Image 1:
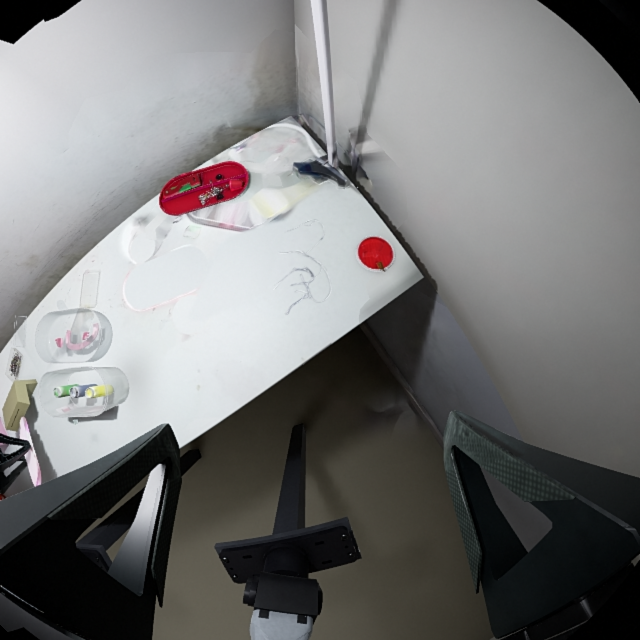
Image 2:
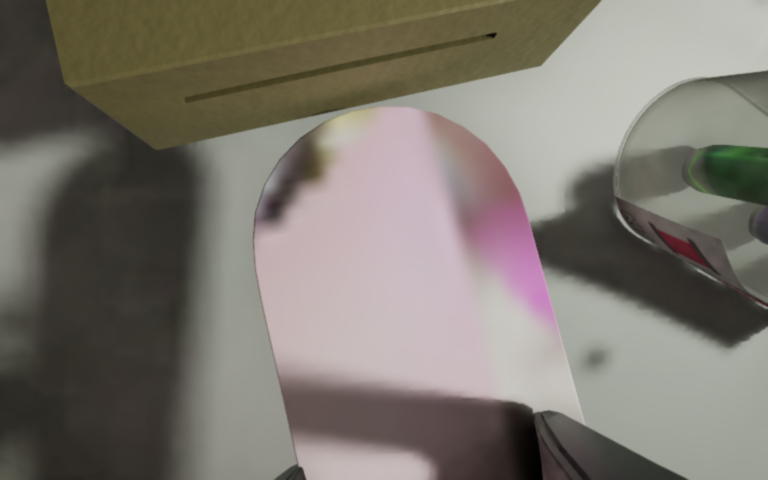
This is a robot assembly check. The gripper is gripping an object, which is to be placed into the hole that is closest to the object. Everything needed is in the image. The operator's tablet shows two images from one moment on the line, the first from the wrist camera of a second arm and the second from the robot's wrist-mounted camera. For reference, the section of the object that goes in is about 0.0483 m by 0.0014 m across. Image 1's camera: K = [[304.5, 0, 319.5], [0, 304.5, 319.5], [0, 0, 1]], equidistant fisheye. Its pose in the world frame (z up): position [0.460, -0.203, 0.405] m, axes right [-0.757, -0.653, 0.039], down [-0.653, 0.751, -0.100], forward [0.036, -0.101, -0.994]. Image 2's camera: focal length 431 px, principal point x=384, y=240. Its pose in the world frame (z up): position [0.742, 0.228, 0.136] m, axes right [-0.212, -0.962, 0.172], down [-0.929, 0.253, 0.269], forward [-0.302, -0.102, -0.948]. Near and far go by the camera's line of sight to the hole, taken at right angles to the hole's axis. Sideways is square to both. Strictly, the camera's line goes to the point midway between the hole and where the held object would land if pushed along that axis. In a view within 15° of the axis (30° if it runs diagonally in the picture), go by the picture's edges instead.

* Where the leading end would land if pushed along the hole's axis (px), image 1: x=20, y=418
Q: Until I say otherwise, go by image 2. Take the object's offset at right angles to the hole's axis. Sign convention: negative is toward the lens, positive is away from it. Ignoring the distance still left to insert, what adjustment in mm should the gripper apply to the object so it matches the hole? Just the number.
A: -11.1
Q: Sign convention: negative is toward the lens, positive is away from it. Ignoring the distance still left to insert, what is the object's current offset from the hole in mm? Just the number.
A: 11.1
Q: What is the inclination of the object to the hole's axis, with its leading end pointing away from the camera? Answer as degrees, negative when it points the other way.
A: 0
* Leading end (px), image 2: x=357, y=110
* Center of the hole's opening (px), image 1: x=15, y=418
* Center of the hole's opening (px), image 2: x=345, y=66
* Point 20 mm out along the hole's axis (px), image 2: x=380, y=192
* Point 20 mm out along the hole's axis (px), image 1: x=17, y=427
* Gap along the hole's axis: 2.8 mm
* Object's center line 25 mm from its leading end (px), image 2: x=392, y=246
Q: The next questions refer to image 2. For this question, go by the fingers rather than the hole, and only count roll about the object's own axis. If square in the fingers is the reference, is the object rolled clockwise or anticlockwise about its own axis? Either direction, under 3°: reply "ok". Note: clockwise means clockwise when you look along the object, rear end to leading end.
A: Clockwise
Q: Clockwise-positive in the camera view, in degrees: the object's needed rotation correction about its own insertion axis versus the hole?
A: 5°
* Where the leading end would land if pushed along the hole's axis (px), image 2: x=353, y=95
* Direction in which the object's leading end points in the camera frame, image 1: [-0.71, -0.58, 0.40]
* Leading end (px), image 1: x=20, y=419
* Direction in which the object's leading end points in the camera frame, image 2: [-0.25, -0.97, 0.07]
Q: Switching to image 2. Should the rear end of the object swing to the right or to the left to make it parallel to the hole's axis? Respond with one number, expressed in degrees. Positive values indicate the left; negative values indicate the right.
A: -1
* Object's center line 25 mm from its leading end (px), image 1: x=23, y=431
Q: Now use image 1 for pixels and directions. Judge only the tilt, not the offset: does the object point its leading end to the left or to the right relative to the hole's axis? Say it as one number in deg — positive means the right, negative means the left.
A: 0
